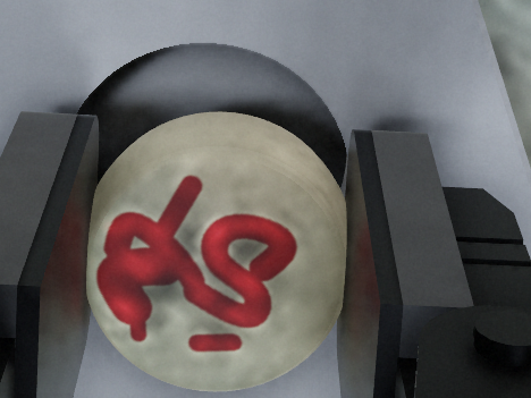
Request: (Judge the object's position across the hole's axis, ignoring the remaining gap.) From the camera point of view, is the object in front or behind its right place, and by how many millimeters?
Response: Behind, 4.3 mm
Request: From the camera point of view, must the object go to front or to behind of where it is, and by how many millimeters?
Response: To front, 4.3 mm
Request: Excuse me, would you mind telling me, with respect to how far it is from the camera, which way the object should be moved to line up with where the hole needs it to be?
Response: Nearer the camera
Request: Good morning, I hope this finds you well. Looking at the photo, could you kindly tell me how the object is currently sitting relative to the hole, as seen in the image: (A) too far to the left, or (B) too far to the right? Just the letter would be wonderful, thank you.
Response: B
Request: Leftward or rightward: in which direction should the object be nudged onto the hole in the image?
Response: Leftward
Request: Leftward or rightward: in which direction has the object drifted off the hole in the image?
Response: Rightward
